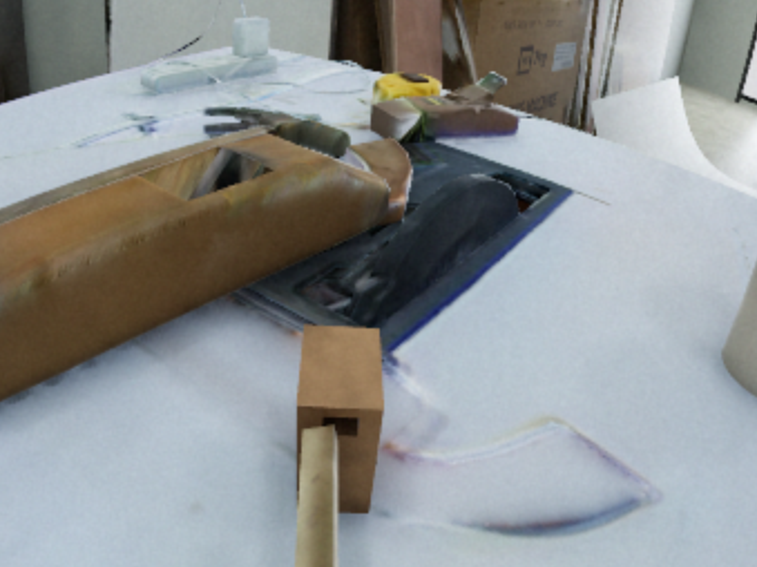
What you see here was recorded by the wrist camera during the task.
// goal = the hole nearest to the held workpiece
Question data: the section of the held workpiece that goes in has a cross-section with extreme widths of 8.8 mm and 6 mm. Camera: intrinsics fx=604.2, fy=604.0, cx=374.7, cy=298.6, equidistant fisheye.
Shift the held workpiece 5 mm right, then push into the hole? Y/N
No. Swing the held workpiece's tail end 3° away from the camera, pivoting on its leading end. Roll it 15° clockwise, as seen from its tail end. Then make that move, and slide it straight in.
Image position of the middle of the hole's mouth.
[340, 426]
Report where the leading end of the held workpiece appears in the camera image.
[320, 434]
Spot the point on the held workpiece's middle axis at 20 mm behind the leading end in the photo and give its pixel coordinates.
[318, 490]
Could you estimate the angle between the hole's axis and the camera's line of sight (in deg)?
47
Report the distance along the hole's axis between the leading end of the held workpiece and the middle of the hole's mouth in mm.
3 mm
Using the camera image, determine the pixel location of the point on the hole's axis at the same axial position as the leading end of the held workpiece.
[340, 435]
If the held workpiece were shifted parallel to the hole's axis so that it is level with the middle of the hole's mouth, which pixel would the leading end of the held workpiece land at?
[320, 426]
